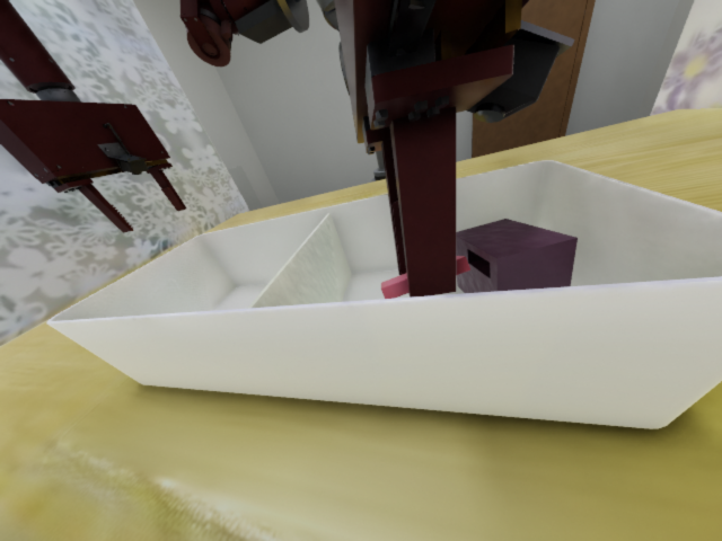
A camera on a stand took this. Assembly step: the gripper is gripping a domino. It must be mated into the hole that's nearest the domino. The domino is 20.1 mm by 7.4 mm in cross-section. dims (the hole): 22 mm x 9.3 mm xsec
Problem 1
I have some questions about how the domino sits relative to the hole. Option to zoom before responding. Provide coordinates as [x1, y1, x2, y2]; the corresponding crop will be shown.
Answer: [310, 170, 490, 350]
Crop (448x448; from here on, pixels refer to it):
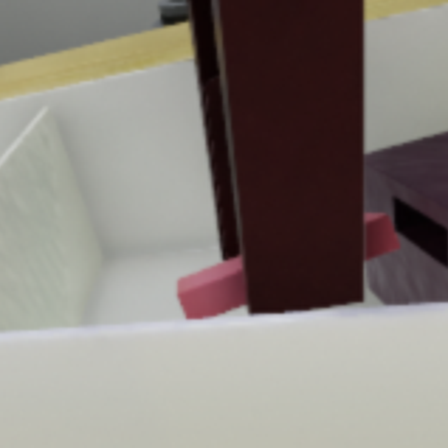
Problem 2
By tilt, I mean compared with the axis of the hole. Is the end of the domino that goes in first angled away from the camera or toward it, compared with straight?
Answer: toward
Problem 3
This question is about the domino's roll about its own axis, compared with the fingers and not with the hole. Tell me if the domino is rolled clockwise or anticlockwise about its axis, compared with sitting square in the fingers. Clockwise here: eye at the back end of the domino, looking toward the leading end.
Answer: anticlockwise
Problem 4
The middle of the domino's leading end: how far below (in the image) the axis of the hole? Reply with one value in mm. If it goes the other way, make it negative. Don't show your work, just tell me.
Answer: -2.8
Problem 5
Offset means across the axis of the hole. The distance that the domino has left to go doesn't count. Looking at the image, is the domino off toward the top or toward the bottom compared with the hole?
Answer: It's off toward the top of the image.
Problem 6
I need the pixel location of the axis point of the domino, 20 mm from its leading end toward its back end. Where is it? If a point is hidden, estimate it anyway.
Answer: [288, 261]
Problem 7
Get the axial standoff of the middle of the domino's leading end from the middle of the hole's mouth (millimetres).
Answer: 8.9
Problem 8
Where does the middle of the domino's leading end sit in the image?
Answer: [376, 228]
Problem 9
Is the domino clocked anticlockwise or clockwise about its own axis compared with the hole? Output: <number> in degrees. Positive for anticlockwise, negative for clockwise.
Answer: 20
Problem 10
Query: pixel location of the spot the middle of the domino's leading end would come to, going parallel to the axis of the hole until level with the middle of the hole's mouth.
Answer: [417, 217]
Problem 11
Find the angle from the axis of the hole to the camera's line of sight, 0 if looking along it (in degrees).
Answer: 66
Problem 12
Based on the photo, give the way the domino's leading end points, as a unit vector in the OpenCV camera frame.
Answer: [0.92, -0.37, -0.12]
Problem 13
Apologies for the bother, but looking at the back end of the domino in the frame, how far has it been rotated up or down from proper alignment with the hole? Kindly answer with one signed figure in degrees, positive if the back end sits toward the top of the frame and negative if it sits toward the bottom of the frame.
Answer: -6°
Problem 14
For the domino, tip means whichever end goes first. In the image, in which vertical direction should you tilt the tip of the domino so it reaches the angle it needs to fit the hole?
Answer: Down
